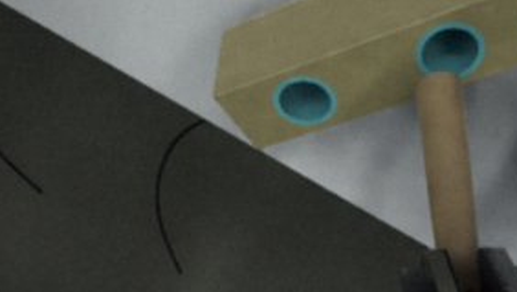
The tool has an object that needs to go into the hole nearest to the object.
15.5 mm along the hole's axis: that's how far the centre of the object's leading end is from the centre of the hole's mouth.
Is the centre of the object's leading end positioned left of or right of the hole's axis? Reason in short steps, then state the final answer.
Leading end at (438, 88), hole at (449, 52)
Gap along the axis ≈ 15.5 mm
Pushed straight in, it lands at (435, 55)
Its miss has a component of 14.2 px left
Scale that way ≈ 3.05 px/mm
Offset = 14.2 / 3.05 = 4.7 mm
=> left
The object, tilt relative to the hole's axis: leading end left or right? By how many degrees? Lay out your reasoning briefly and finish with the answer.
Leading end at (438, 88)
50 mm back along its center line: (454, 225)
If it were straight, that would be at (450, 215)
The difference has a component of 3.0 px right
At about 3.53 px/mm, that's 3.0 / 3.53 = 0.8 mm
Its rear end leans asin(0.8 / 50) = 1° that way, so its leading end points left
=> left, 1 degree
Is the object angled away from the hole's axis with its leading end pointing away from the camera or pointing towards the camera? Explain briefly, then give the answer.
If it were straight, the object would be seen about 43° from end-on
It's seen about 49° from end-on
Its rear end leans 49 - 43 = 6° away from the camera, so its leading end points towards the camera
=> towards
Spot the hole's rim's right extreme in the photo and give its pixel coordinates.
(478, 48)
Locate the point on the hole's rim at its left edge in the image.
(421, 57)
